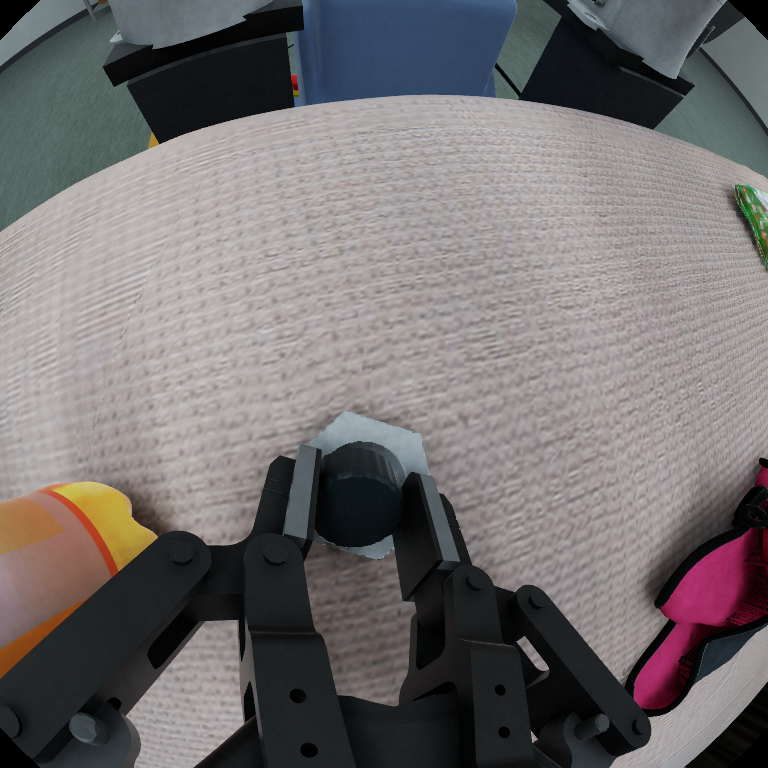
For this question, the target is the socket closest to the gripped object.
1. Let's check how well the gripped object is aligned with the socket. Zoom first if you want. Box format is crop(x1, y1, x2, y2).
crop(260, 400, 450, 590)
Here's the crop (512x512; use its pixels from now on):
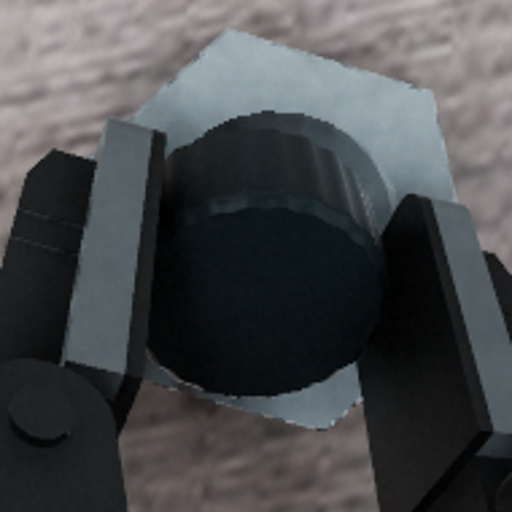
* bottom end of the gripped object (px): (249,236)
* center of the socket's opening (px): (276,238)
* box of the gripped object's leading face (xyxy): [125, 127, 373, 330]
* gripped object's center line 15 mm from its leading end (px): (258,309)
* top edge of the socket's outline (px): (276,110)
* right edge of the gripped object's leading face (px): (372,230)
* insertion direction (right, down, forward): [-0.09, 0.13, 0.99]
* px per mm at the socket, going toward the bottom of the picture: 7.2
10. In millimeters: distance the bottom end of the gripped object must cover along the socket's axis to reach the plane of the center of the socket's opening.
Can't tell exactly when looking along the axis: probably 0 to 11 mm. A look from the side would help.
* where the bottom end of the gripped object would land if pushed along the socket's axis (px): (249,226)
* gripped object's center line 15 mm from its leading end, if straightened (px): (250,257)
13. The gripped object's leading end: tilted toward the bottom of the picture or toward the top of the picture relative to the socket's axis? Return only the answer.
up
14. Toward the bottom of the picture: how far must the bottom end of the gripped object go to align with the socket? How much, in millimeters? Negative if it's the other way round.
2
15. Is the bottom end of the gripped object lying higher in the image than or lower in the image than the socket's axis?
higher
